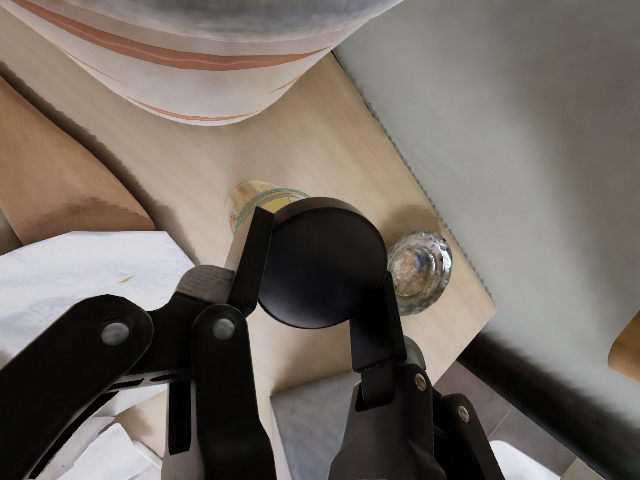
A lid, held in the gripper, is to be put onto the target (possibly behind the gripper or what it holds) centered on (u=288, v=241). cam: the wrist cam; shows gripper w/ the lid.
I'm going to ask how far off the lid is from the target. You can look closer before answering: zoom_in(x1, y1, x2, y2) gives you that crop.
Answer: zoom_in(180, 170, 400, 390)
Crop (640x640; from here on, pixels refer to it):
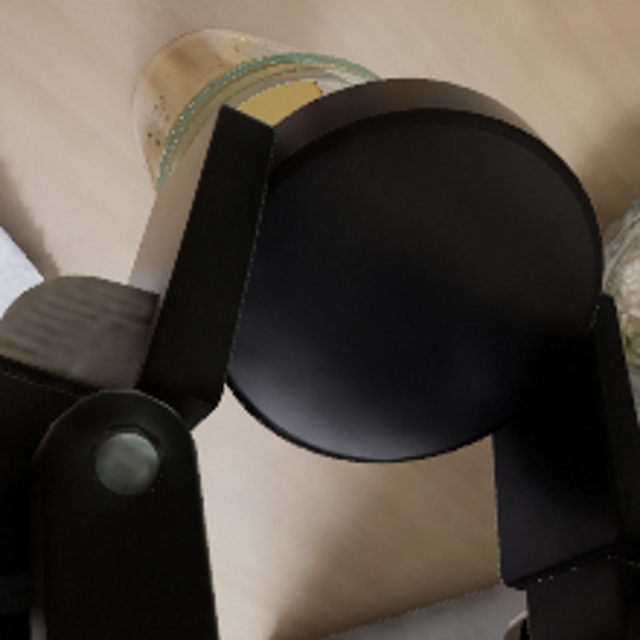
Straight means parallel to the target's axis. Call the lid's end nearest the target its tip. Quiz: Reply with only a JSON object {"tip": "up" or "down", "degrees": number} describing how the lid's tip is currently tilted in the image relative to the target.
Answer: {"tip": "up", "degrees": 9}
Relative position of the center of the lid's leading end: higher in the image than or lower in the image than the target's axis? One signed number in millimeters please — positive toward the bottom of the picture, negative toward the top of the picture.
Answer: 0.7
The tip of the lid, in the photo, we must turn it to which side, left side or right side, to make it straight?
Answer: left
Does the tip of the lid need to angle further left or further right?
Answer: Further left
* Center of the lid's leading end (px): (395, 258)
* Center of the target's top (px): (316, 208)
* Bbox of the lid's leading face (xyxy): [203, 77, 570, 410]
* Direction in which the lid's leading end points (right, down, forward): [-0.22, -0.41, 0.89]
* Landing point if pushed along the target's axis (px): (341, 210)
